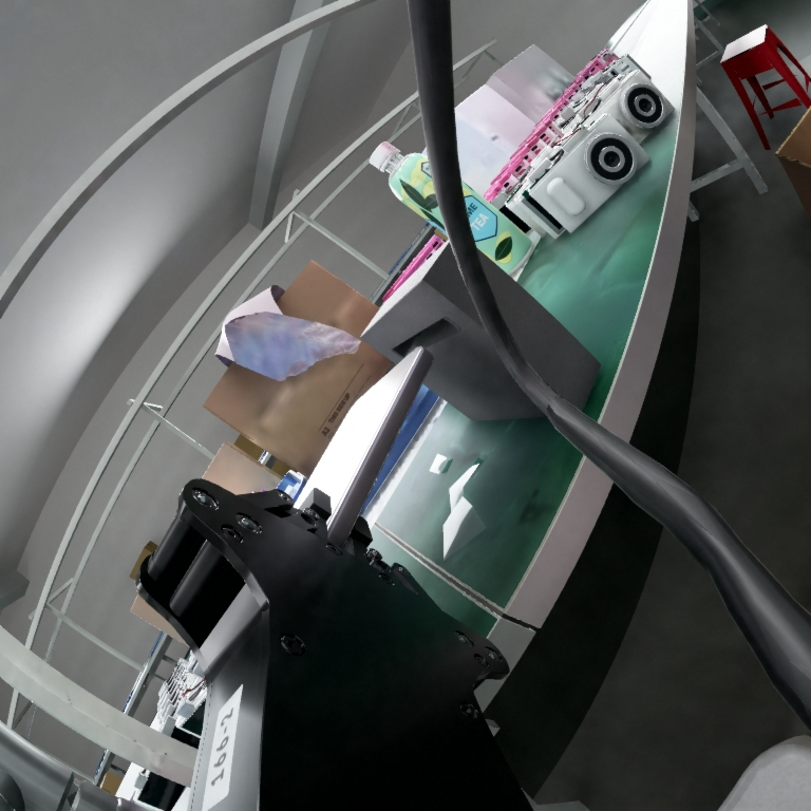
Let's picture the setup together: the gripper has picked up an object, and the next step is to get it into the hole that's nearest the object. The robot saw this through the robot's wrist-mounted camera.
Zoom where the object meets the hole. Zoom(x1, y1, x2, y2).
zoom(270, 250, 520, 500)
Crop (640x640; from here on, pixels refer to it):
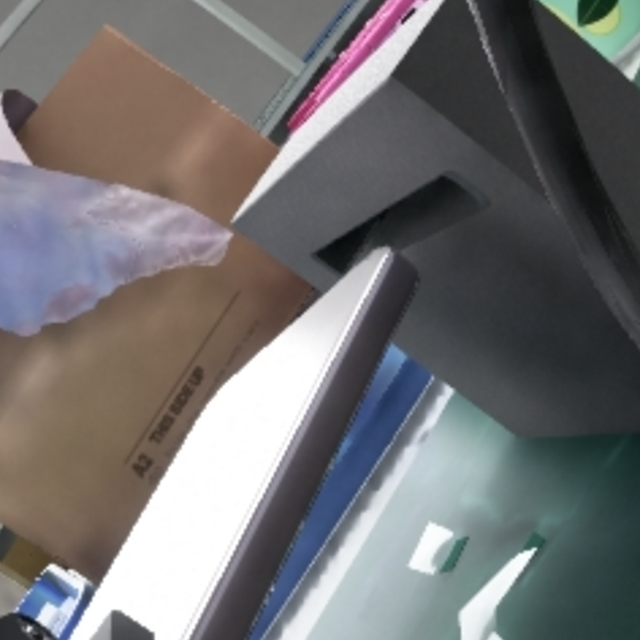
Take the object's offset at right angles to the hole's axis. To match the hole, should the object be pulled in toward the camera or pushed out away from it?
Pushed out
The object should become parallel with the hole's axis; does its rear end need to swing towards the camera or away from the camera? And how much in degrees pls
Away, 25°
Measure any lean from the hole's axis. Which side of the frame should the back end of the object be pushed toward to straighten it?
Left
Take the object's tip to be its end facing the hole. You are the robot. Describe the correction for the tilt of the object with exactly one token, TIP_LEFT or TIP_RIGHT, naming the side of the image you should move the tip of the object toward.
TIP_RIGHT
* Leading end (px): (309, 333)
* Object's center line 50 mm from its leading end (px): (206, 521)
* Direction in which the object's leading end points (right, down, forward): [0.35, -0.71, 0.61]
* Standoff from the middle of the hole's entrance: 29.3 mm
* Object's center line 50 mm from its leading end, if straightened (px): (178, 539)
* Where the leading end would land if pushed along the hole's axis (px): (380, 223)
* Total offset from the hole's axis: 3.6 mm
